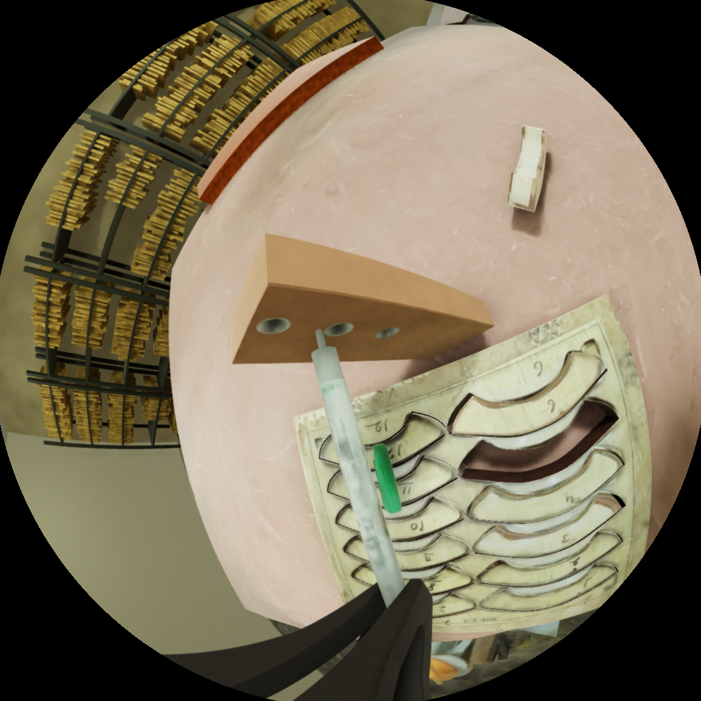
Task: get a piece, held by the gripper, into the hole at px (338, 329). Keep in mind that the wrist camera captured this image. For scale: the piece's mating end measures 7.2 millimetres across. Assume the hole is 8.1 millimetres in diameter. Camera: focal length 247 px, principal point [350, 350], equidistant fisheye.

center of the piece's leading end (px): [318, 329]
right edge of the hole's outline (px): [350, 327]
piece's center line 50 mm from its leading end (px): [364, 500]
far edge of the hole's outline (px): [339, 334]
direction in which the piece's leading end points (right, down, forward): [-0.26, -0.91, 0.31]
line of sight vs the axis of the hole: 67 degrees
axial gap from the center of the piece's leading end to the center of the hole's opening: 1.9 mm
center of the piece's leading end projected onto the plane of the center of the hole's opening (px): [317, 323]
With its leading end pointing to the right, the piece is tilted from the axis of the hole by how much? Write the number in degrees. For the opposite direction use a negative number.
-2
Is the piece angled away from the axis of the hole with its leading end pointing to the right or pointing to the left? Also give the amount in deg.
left, 2 degrees
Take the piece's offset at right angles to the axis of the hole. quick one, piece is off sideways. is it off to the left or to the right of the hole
to the left
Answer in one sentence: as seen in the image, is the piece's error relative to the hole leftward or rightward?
Its error is leftward.
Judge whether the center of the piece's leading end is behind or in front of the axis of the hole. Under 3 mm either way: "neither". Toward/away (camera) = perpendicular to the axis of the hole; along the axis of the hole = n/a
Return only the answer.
in front
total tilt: 2 degrees
